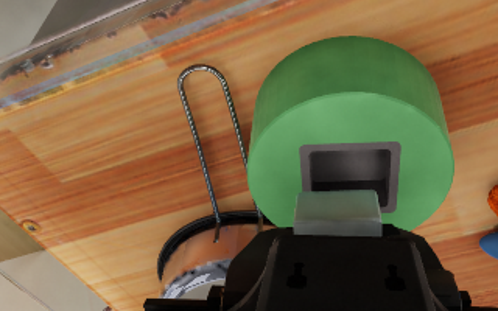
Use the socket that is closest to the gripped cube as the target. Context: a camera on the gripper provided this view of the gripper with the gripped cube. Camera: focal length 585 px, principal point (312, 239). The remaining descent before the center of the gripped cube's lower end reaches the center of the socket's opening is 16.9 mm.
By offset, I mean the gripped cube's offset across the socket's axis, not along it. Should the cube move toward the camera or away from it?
toward
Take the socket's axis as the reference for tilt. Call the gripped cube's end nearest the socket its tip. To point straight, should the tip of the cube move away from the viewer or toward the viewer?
toward
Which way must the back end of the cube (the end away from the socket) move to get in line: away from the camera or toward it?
Away from the camera
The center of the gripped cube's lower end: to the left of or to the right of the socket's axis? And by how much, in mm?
left, 4.6 mm
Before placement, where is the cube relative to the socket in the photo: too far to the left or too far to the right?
It's too far to the left.
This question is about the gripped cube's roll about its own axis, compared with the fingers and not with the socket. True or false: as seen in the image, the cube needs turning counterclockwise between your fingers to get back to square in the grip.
False
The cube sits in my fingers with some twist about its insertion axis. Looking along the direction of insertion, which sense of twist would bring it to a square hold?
Clockwise
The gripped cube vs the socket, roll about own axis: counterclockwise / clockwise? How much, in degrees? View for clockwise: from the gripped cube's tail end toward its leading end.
counterclockwise, 1°
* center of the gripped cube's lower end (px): (337, 225)
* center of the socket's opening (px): (349, 180)
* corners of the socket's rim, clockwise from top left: (308, 151), (391, 148), (387, 207), (312, 209)
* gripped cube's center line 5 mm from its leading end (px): (337, 232)
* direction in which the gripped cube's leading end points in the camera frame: [0.03, -0.44, 0.90]
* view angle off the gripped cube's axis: 25°
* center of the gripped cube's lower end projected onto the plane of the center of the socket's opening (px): (336, 189)
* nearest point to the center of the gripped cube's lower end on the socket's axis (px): (351, 217)
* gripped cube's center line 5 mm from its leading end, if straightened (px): (337, 237)
